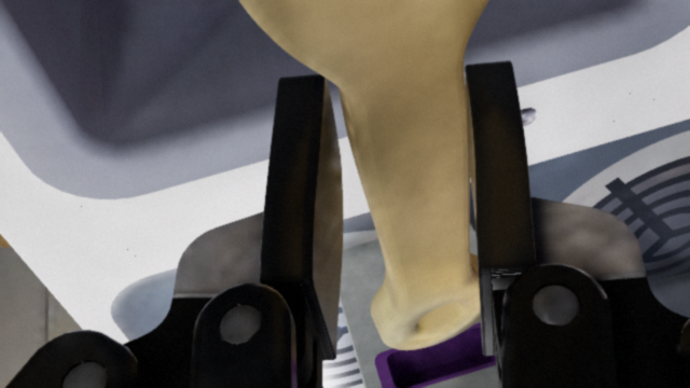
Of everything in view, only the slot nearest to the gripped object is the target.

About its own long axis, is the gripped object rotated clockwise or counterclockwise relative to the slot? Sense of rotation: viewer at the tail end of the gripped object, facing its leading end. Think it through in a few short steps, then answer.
Across its leading end, its midline runs from (414, 336) to (460, 317)
Matched to the slot, that would run from (413, 334) to (461, 319)
So it's rolled about 6° counterclockwise
So: Counterclockwise

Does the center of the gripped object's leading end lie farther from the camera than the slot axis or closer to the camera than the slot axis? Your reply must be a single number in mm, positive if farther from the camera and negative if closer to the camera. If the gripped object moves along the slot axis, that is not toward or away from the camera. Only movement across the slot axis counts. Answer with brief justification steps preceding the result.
Leading end at (437, 327), slot at (442, 356)
Gap along the axis ≈ 32.7 mm
Pushed straight in, it lands at (444, 383)
Its miss has a component of 27.2 px closer to the camera
Scale that way ≈ 3.25 px/mm
Offset = 27.2 / 3.25 = 8.4 mm
So: -8.4

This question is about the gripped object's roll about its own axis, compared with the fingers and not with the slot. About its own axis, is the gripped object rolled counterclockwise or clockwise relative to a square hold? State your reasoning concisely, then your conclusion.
Across its leading end, its midline runs from (414, 336) to (460, 317)
Square in the fingers, that would run from (412, 328) to (463, 325)
So it's rolled about 21° counterclockwise
So: Counterclockwise

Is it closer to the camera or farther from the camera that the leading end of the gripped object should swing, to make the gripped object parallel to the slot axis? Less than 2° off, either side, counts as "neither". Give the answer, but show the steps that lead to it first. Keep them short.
If it were straight, the gripped object would be seen about 29° from end-on
It's seen about 24° from end-on
Its tail end leans 29 - 24 = 5° closer to the camera, so its leading end points farther from the camera
So: Closer

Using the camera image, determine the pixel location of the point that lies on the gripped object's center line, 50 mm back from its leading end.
(422, 223)

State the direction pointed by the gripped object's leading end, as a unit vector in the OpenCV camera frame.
[0.15, 0.55, 0.82]

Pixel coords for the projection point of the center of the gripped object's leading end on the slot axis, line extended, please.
(435, 298)

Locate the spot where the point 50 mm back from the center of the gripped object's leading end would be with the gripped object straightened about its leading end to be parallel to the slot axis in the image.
(421, 206)
